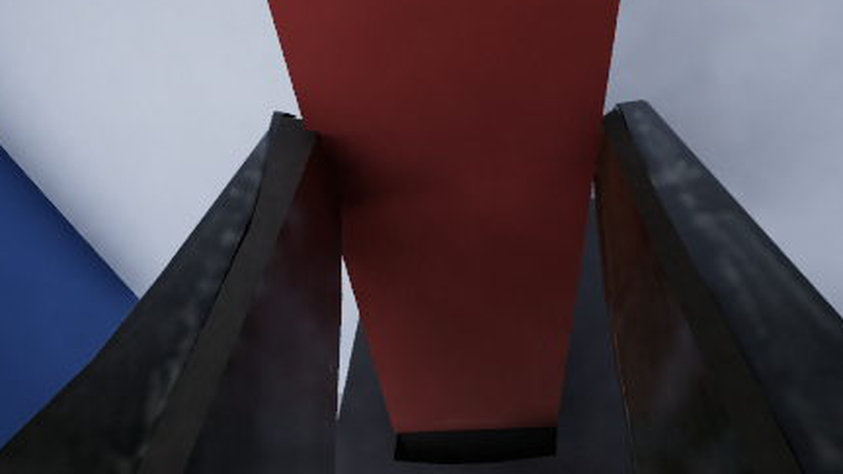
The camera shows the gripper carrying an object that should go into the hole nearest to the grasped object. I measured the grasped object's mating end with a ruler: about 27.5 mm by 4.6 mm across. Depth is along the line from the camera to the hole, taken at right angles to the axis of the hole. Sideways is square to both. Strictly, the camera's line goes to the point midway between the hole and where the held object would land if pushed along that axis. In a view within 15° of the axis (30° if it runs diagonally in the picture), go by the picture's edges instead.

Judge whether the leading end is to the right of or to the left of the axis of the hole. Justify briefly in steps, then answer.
Leading end at (474, 418), hole at (473, 446)
Gap along the axis ≈ 8.5 mm
Pushed straight in, it lands at (486, 444)
Its miss has a component of 12.4 px to the right
Scale that way ≈ 5.73 px/mm
Offset = 12.4 / 5.73 = 2.2 mm
=> right
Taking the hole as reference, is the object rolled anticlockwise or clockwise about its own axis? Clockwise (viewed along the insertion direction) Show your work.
Across its leading end, its midline runs from (394, 421) to (555, 415)
Matched to the hole, that would run from (394, 413) to (555, 423)
So it's rolled about 6° anticlockwise
=> anticlockwise
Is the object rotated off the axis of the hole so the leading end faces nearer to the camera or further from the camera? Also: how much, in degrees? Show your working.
Leading end at (474, 418)
50 mm back along its center line: (461, 285)
If it were straight, that would be at (380, 225)
The difference has a component of 77.9 px nearer to the camera
At about 5.5 px/mm, that's 77.9 / 5.5 = 14.2 mm
Its back end leans asin(14.2 / 50) = 16° that way, so its leading end points further from the camera
=> further, 16 deg
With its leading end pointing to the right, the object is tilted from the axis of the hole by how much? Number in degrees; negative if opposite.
-7
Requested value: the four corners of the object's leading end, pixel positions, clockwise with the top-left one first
(394, 410), (554, 403), (556, 427), (394, 433)
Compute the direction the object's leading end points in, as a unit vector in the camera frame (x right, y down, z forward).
[0.08, 0.59, 0.80]
